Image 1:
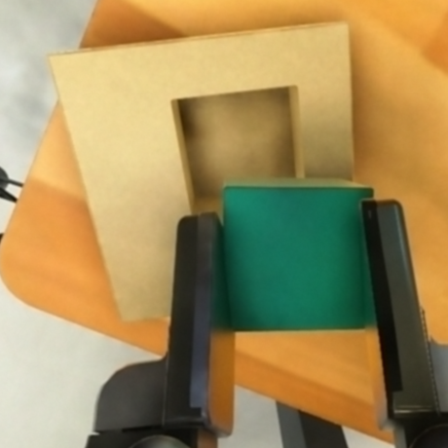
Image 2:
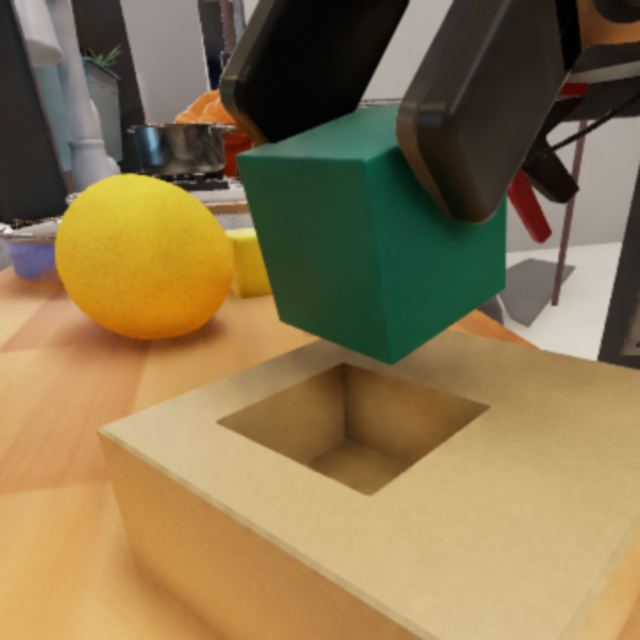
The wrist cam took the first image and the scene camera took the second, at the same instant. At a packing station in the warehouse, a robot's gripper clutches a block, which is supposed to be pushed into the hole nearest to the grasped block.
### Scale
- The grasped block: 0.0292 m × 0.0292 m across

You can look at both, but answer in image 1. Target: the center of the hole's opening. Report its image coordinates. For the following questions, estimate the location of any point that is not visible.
(242,155)
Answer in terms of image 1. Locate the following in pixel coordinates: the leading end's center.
(282,235)
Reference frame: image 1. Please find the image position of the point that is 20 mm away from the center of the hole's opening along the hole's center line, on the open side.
(247,176)
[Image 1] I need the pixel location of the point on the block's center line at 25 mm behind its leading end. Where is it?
(295,257)
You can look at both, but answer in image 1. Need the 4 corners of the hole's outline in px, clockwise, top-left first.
(169,99), (297,84), (306,204), (191,219)
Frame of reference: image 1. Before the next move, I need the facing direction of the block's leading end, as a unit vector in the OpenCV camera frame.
[-0.09, -0.20, 0.98]
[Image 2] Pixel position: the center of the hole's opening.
(353,414)
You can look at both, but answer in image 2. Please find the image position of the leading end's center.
(388,306)
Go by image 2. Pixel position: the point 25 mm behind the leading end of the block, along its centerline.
(368,157)
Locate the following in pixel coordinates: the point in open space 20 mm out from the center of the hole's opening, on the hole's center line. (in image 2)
(351,289)
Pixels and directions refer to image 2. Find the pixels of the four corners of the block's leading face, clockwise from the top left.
(278,322), (386,262), (507,289), (391,368)
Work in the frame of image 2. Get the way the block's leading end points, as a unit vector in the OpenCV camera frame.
[0.19, 0.78, 0.60]
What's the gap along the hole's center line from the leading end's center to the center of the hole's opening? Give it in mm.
11.8 mm
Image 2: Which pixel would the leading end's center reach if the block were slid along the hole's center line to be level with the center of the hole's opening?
(387,367)
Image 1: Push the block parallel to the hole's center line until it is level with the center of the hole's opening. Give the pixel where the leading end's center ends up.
(276,218)
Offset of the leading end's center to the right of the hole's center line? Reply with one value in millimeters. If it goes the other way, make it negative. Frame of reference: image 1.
4.3
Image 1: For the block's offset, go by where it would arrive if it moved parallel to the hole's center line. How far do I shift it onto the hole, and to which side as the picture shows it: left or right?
4.3 mm to the left
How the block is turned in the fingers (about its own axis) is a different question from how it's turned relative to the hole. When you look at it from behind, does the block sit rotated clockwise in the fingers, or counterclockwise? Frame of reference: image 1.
clockwise
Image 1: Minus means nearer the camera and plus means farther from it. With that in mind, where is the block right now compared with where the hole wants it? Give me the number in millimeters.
+19.8 mm
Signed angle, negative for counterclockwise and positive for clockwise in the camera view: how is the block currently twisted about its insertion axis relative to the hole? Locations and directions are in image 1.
8°
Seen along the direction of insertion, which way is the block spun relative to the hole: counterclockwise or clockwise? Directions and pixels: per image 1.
It's spun clockwise.
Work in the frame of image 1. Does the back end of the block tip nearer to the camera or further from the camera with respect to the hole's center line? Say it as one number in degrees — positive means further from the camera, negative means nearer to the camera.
-13
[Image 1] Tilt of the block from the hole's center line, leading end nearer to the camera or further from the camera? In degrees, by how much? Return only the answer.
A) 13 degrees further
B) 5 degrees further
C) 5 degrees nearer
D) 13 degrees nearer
A
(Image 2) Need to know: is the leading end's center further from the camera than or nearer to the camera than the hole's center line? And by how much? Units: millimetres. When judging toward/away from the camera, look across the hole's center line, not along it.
Further, 19.4 mm
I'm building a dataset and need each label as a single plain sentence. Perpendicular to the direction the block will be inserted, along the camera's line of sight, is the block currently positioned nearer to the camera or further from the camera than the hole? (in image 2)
It is positioned further from the camera.
